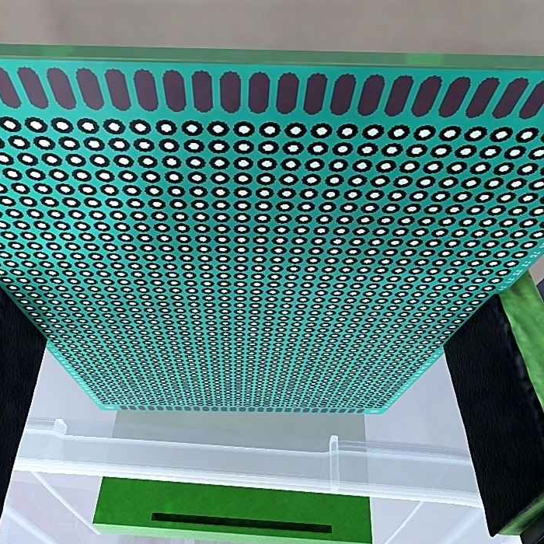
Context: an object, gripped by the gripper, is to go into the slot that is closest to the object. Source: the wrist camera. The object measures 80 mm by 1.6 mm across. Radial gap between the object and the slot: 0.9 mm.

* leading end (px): (242, 409)
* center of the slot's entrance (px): (241, 522)
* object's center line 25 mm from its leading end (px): (243, 383)
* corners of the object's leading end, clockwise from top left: (101, 404), (381, 409), (382, 414), (101, 410)
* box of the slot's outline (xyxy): [151, 512, 331, 533]
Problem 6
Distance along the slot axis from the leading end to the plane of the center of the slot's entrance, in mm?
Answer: Hard to tell when looking along the axis: about 101 to 129 mm. A look from the side would help.
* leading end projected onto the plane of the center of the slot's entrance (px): (242, 516)
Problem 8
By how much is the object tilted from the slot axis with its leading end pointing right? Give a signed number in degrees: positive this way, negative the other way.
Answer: -1
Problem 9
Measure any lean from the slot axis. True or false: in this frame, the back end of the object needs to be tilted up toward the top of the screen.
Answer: True
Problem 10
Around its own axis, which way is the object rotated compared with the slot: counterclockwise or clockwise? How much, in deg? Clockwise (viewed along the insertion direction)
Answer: 3 degrees counterclockwise
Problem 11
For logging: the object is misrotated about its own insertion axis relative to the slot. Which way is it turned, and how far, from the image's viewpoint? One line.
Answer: counterclockwise 3 degrees
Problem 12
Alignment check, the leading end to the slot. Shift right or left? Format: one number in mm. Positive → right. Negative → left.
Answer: -0.6
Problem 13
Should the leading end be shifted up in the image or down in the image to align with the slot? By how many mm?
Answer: 2.9 mm down
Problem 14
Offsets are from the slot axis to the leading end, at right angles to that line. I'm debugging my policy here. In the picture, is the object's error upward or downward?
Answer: Upward
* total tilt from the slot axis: 10 degrees
